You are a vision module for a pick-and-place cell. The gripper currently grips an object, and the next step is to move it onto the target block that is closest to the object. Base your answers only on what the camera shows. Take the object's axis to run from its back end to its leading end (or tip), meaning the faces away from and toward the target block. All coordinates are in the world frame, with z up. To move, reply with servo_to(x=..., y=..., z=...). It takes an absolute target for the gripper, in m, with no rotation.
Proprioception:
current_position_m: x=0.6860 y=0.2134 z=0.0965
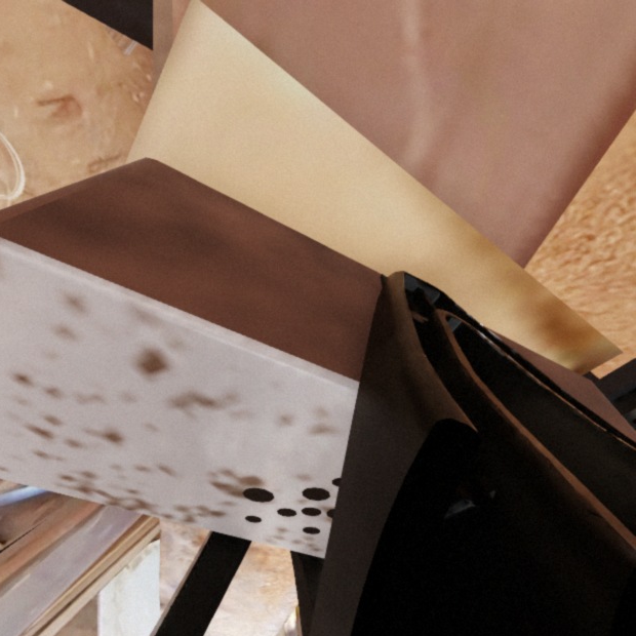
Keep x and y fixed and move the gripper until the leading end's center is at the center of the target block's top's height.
servo_to(x=0.6860, y=0.2134, z=0.0865)

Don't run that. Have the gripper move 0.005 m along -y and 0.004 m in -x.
servo_to(x=0.6820, y=0.2084, z=0.0965)
